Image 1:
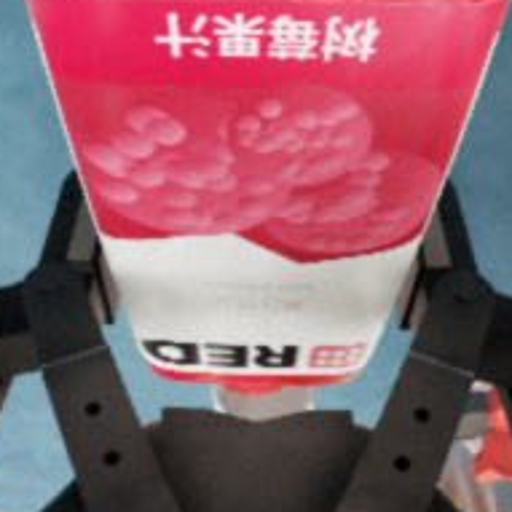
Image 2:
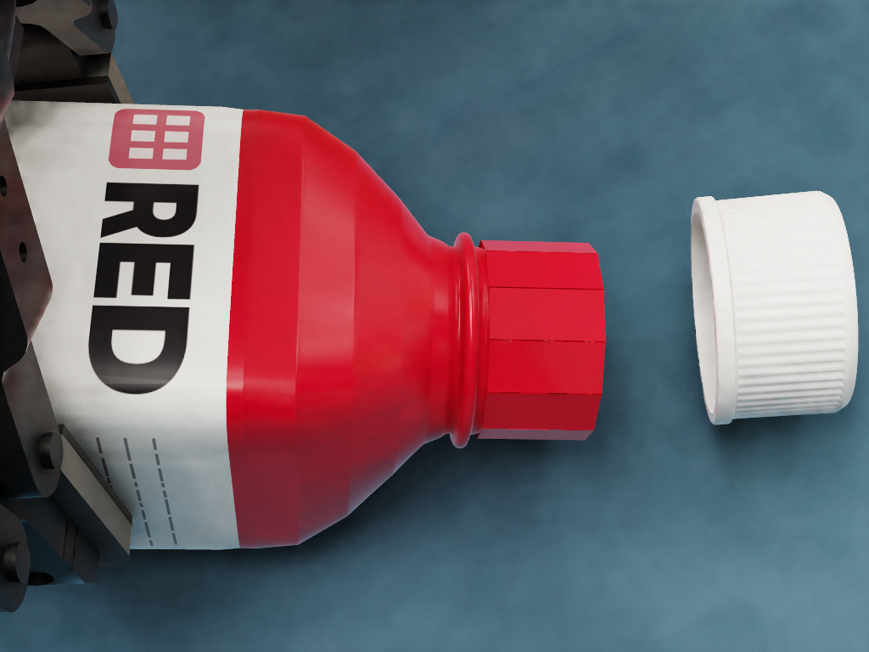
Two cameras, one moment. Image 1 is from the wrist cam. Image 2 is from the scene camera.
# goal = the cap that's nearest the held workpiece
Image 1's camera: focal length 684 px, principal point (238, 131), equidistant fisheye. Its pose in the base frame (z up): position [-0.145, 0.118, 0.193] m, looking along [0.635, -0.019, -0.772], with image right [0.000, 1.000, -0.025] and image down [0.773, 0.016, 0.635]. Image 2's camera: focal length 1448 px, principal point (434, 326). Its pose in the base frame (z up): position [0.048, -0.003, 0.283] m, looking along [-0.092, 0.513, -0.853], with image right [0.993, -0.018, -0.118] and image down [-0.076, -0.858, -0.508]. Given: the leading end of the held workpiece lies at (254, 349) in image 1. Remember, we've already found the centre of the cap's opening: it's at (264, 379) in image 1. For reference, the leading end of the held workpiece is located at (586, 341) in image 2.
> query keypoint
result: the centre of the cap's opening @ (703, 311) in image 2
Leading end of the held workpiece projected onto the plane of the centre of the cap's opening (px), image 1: (253, 379)
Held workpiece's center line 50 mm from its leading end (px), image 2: (291, 336)
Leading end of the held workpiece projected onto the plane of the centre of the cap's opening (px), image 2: (705, 332)

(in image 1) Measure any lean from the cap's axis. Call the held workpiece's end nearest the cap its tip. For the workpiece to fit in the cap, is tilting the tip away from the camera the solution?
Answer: No

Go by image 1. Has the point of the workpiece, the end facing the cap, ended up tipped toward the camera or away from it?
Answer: Away from it
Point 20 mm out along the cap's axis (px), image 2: (585, 321)
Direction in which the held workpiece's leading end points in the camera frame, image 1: [0.01, 0.64, 0.77]
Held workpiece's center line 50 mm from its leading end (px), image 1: (256, 282)
